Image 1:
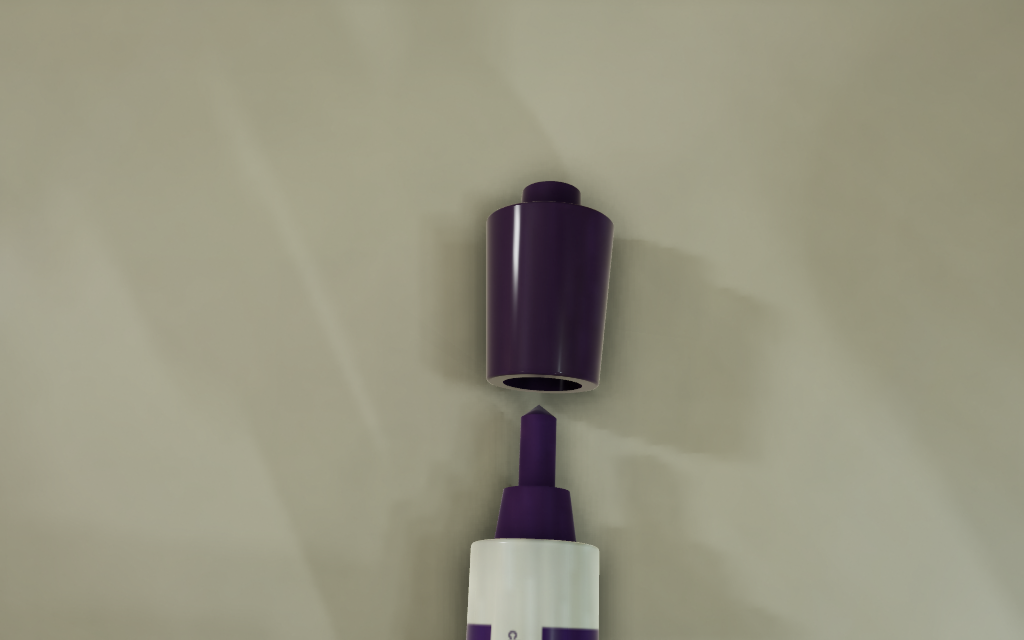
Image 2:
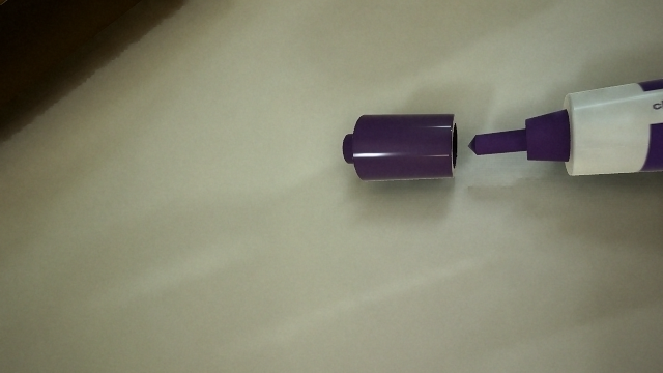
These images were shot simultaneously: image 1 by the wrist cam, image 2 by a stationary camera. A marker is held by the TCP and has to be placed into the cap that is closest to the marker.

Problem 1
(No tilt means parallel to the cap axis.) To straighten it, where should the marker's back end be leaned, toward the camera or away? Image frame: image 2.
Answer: It should be leaned away from the camera.
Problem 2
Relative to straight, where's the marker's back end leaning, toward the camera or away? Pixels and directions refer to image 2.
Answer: It's leaning toward the camera.
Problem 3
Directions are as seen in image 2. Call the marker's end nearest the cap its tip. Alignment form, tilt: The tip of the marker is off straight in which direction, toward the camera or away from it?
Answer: The tip is off straight by 4° away from the camera.
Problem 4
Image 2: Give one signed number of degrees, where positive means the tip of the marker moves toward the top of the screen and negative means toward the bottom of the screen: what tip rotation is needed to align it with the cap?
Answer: 5
